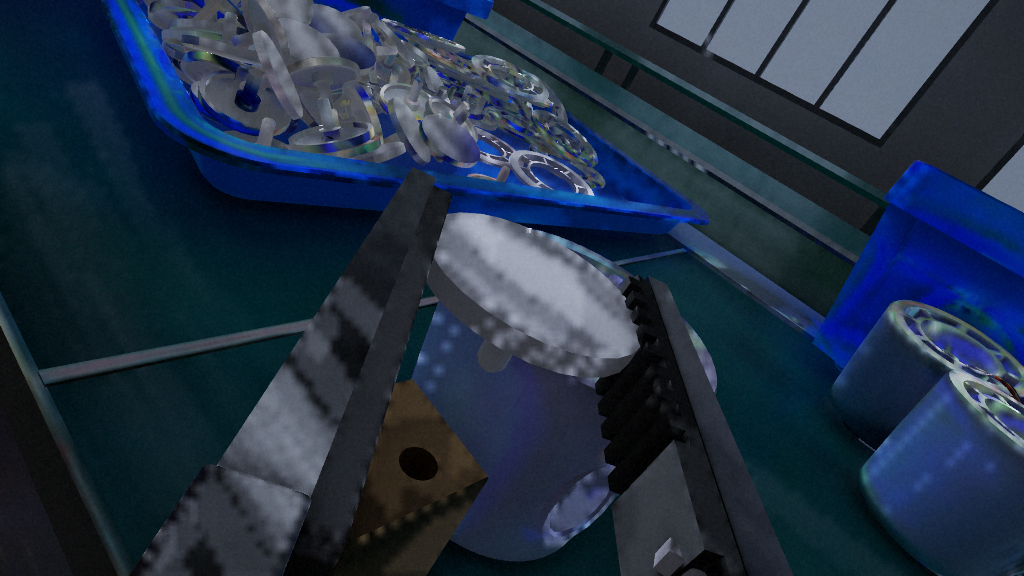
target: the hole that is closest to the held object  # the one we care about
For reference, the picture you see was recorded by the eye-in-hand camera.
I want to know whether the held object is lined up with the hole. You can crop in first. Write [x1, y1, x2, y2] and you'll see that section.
[260, 200, 630, 570]
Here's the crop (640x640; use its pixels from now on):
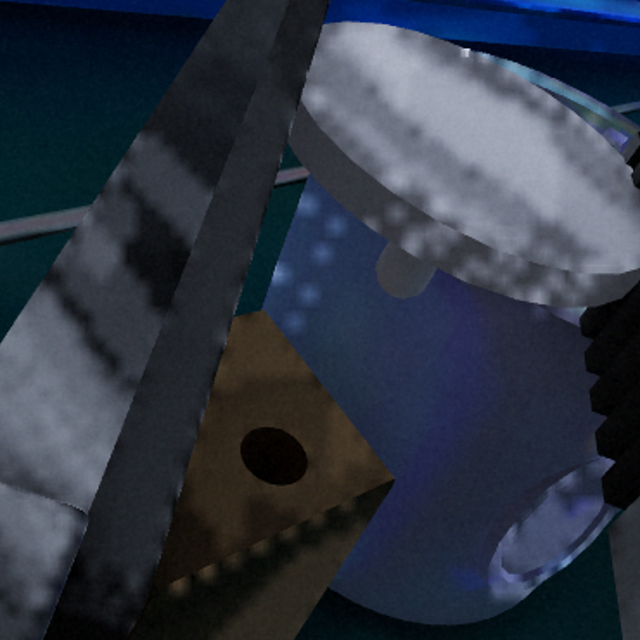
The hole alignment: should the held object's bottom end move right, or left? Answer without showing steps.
left
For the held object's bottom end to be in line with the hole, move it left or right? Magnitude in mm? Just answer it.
2 mm left
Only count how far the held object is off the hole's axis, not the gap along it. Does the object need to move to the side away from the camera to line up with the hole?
No
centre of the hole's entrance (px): (274, 455)
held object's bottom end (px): (395, 285)
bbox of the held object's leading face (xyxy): [370, 267, 419, 304]
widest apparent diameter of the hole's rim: 71 px
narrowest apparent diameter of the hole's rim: 54 px
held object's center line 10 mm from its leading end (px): (447, 194)
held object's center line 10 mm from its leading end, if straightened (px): (445, 195)
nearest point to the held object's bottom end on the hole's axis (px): (363, 291)
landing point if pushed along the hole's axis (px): (305, 445)
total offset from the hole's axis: 4 mm
